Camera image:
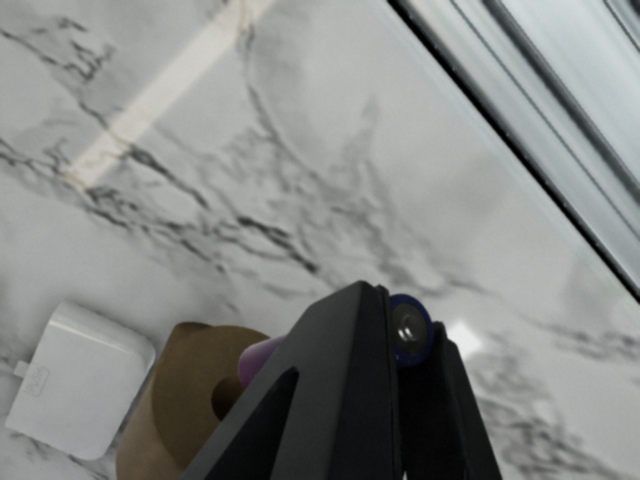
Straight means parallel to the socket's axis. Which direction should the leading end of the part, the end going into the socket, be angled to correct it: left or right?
right
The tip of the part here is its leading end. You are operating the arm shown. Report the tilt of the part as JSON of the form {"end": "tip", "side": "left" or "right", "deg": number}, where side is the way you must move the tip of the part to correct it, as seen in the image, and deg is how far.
{"end": "tip", "side": "right", "deg": 11}
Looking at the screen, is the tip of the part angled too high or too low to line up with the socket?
Too high
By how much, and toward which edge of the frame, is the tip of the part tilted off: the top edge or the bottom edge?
13° toward the top edge
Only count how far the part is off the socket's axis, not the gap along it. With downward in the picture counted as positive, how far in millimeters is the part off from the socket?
+1.2 mm
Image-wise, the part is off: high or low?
Low
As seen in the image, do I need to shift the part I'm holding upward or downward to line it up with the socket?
upward
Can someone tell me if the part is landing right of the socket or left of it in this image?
It's landing left of it.
